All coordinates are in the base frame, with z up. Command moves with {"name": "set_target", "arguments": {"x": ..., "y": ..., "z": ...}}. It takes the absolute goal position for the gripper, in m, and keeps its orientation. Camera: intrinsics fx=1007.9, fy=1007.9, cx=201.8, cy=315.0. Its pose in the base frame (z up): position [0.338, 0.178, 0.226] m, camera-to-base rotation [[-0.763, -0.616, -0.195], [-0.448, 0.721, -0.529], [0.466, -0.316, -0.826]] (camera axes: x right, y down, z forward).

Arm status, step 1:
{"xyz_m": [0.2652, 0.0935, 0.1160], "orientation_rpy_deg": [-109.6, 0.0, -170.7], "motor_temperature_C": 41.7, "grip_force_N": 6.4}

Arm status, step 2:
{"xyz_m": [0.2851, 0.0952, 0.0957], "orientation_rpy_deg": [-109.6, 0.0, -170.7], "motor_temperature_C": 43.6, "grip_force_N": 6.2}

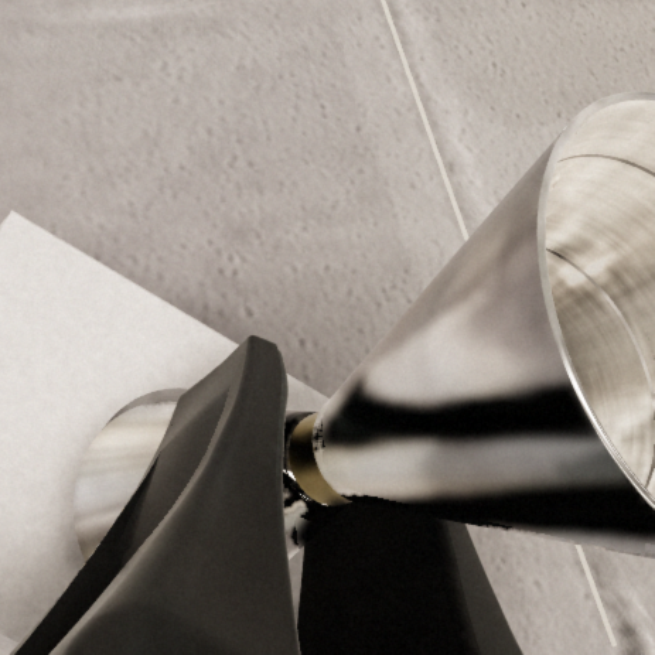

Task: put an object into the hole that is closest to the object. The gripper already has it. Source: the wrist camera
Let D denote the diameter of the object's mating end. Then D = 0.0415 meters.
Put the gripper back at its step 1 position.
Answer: {"name": "set_target", "arguments": {"x": 0.2652, "y": 0.0935, "z": 0.1160}}
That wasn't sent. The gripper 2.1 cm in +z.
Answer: {"name": "set_target", "arguments": {"x": 0.2851, "y": 0.0952, "z": 0.1167}}
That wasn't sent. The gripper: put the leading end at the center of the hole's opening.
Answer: {"name": "set_target", "arguments": {"x": 0.2832, "y": 0.0911, "z": 0.0938}}
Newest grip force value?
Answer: 6.2 N
